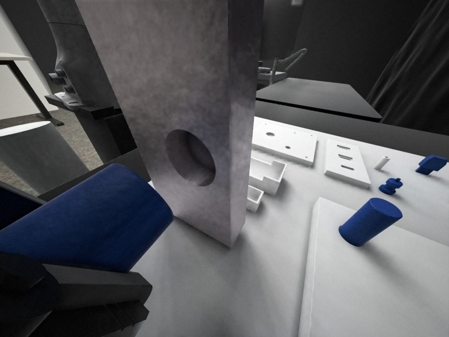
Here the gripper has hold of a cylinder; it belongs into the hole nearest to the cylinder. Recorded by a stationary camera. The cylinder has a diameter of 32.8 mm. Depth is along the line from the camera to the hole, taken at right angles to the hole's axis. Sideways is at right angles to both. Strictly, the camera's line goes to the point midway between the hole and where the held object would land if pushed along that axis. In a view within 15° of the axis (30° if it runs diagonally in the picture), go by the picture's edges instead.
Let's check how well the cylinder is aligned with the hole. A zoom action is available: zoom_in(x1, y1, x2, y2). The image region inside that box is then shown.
zoom_in(0, 0, 270, 270)
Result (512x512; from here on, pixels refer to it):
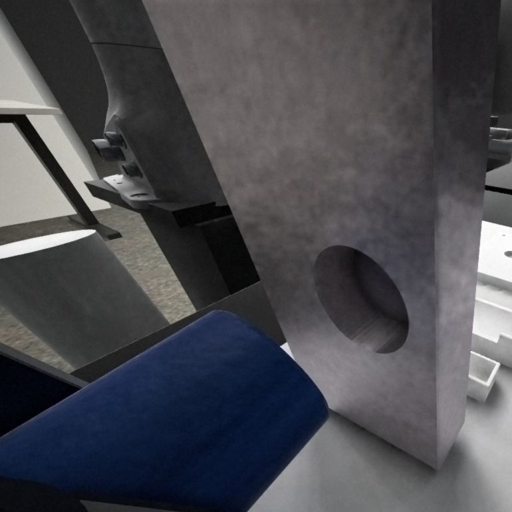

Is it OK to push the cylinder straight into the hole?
Not yet. Tilt the cylinder's back end 5 degrees toward the top of the picture and 5 degrees to the near side, pivoting on its leading end. Move the cylinder 0.8 mm toward the top of the picture and 3.0 mm to the near side. Then slide it straight in.
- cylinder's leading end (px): [275, 367]
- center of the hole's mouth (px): [358, 304]
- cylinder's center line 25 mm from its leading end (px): [146, 475]
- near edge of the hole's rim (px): [392, 280]
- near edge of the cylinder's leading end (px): [292, 356]
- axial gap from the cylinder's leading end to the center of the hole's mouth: 25.7 mm
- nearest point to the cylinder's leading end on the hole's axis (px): [276, 362]
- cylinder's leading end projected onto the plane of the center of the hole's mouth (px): [354, 310]
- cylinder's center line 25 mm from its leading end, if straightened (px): [133, 468]
